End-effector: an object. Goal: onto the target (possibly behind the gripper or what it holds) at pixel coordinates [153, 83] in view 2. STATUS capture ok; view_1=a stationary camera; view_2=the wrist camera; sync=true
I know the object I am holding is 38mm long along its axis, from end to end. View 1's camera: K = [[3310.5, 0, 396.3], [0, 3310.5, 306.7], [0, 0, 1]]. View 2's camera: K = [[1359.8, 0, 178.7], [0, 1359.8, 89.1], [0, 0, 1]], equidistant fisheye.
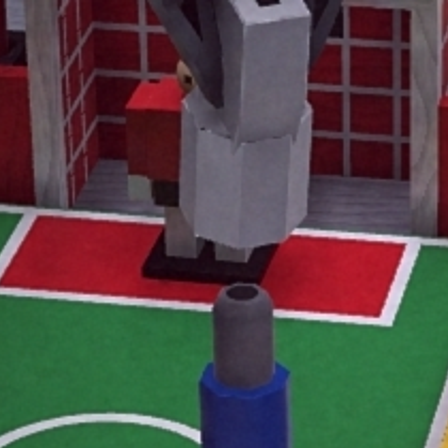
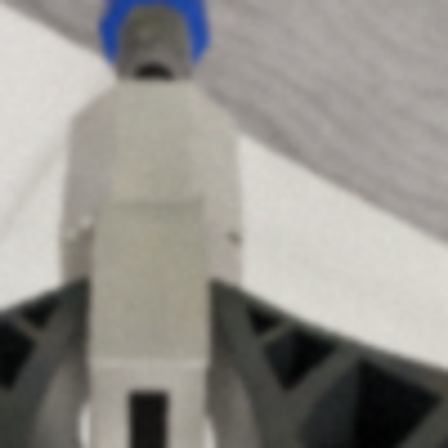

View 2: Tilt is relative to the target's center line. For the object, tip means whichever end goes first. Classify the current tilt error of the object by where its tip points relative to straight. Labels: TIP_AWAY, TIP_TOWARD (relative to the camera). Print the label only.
TIP_TOWARD
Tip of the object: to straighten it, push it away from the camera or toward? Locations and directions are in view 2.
Away
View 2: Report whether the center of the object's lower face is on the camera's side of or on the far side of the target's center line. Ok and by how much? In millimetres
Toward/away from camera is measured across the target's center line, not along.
far side, 0.7 mm
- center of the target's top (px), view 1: (242, 292)
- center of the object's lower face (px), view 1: (242, 212)
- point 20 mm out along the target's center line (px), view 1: (238, 162)
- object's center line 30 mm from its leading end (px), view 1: (250, 28)
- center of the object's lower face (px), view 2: (153, 145)
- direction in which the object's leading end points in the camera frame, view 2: [0.00, -0.59, 0.81]
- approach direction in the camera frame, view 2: [-0.01, -0.42, 0.91]
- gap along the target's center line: 12.8 mm
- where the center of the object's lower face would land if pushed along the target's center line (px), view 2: (154, 89)
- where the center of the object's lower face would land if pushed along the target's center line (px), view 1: (245, 294)
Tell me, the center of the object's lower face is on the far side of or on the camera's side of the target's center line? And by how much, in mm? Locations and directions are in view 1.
camera's side, 0.6 mm
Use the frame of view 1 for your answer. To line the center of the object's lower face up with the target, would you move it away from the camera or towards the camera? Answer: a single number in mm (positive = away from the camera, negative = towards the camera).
0.6
